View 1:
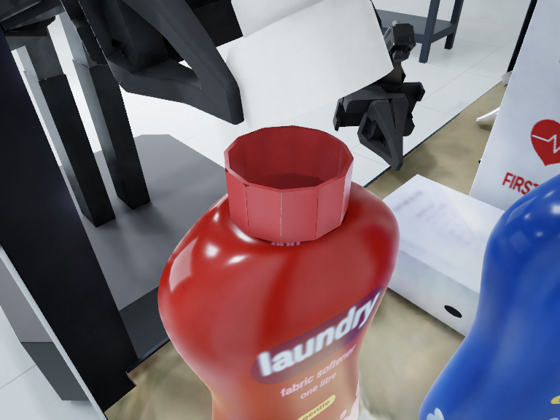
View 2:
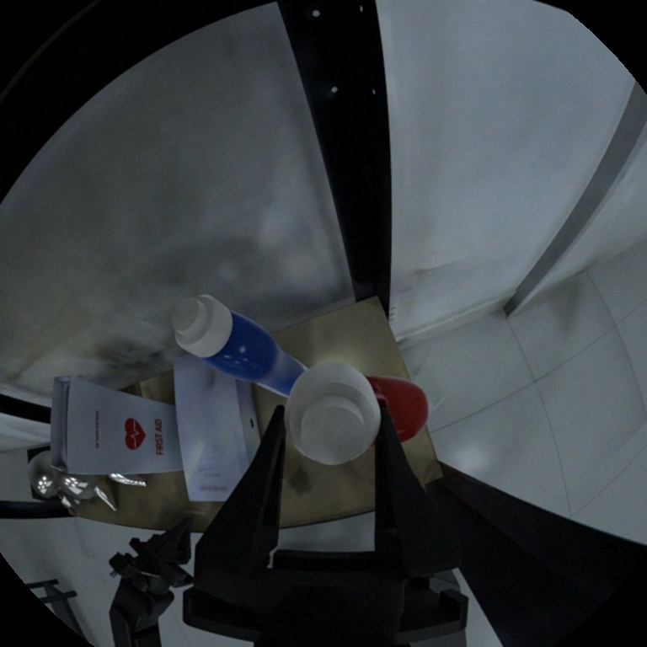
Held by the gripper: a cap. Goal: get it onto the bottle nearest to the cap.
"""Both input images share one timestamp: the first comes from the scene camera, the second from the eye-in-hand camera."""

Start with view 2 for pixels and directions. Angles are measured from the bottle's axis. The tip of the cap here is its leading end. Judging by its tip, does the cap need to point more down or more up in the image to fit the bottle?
down
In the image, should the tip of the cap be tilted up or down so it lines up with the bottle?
down
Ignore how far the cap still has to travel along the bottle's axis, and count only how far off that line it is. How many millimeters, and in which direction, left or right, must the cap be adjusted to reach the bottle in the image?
10.5 mm, right
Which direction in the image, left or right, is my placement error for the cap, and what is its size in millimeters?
Left, 10.5 mm
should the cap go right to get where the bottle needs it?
yes
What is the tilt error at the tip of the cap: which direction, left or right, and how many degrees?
Left, 9°
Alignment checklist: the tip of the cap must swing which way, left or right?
right
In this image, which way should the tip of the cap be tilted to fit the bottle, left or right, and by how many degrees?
Right, 9 degrees
